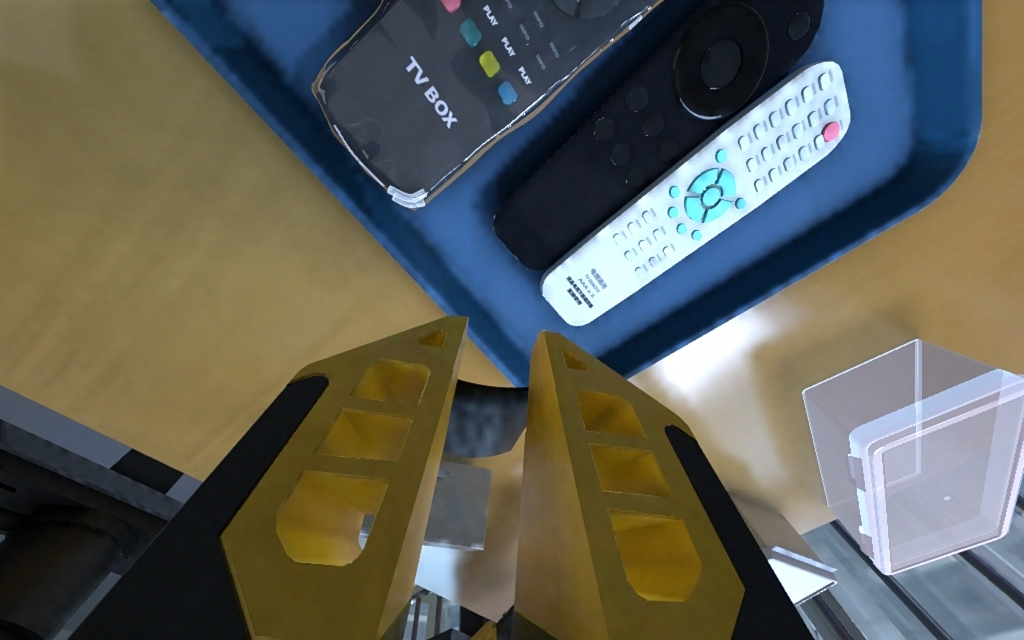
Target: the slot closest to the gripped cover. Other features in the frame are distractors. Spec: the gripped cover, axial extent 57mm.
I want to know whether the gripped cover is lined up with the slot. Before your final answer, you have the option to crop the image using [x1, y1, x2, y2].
[350, 330, 560, 540]
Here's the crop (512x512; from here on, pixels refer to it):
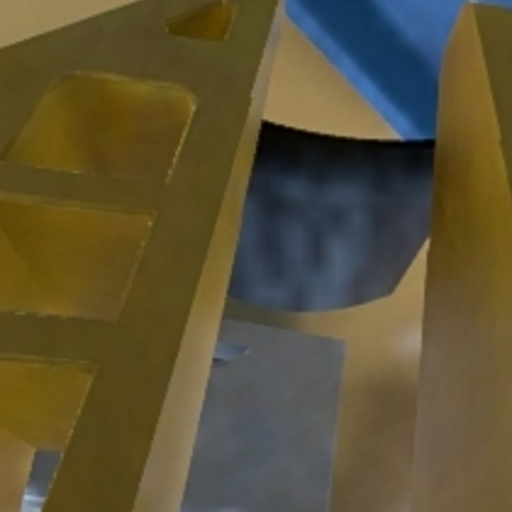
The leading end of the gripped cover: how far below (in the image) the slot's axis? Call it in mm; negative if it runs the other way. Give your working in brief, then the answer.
Leading end at [282, 291], slot at [179, 349]
Gap along the axis ≈ 102.9 mm
Pushed straight in, it lands at [186, 392]
Its miss has a component of 42.3 px down in the image
Scale that way ≈ 4.19 px/mm
Offset = 42.3 / 4.19 = 10.1 mm
Answer: 10.1
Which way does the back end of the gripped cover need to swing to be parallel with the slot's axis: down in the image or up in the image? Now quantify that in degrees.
down, 2°
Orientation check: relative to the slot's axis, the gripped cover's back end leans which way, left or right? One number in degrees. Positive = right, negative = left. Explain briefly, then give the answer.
Leading end at [282, 291]
50 mm back along its center line: [320, 163]
If it were straight, that would be at [385, 183]
The difference has a component of 64.2 px left
At about 8.14 px/mm, that's 64.2 / 8.14 = 7.9 mm
Its back end leans asin(7.9 / 50) = 9° that way, so its leading end points right
Answer: -9
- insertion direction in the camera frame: [-0.35, 0.55, 0.76]
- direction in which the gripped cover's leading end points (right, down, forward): [-0.19, 0.60, 0.78]
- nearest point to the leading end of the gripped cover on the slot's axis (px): [267, 227]
